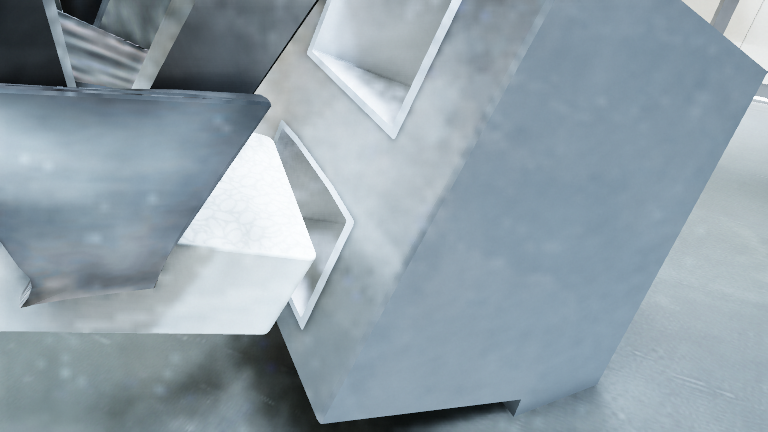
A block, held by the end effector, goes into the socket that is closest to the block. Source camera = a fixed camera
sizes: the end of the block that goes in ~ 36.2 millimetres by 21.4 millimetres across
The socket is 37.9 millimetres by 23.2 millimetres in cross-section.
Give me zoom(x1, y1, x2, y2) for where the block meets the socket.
zoom(30, 22, 440, 432)
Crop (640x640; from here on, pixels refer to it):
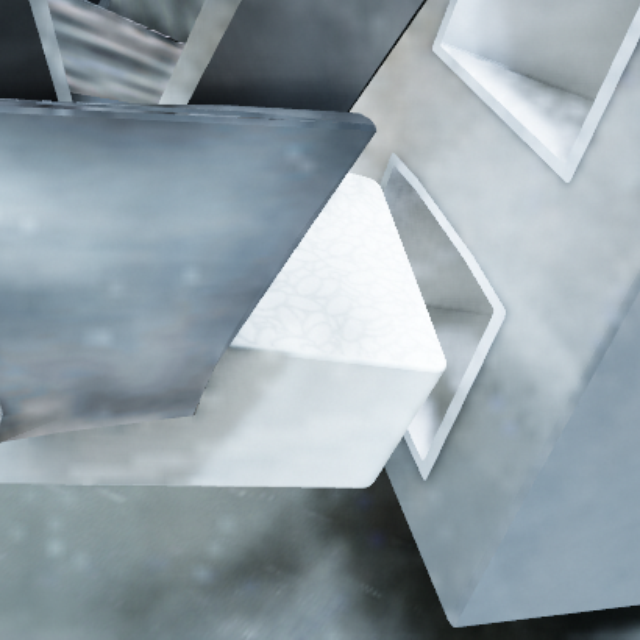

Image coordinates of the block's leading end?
[378, 324]

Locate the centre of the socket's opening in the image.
[408, 298]

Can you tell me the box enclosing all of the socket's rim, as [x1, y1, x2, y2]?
[344, 161, 497, 462]

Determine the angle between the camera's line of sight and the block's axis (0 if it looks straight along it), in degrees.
65°

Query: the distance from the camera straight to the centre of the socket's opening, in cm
10.9 cm

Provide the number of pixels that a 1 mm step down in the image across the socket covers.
7.5

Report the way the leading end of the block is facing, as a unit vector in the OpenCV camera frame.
[0.79, 0.15, 0.60]

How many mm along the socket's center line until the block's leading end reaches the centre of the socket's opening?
4.5 mm

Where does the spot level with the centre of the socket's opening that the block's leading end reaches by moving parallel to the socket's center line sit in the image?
[410, 328]

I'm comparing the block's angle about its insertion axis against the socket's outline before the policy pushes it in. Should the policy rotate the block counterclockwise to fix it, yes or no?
Yes.

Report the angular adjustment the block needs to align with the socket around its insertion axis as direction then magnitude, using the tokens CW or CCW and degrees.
CCW 9

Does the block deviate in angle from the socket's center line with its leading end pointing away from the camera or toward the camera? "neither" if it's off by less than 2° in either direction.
neither

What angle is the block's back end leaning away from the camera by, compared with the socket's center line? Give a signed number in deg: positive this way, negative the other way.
-1

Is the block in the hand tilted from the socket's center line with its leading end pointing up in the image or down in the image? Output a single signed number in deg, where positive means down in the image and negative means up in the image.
1

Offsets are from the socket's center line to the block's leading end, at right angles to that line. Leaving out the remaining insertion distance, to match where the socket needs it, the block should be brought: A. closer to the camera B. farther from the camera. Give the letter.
B

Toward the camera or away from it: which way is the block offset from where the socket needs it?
Toward

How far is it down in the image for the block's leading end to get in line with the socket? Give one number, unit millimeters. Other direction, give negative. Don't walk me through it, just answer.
-3.9

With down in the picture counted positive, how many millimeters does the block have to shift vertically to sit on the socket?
-3.9 mm
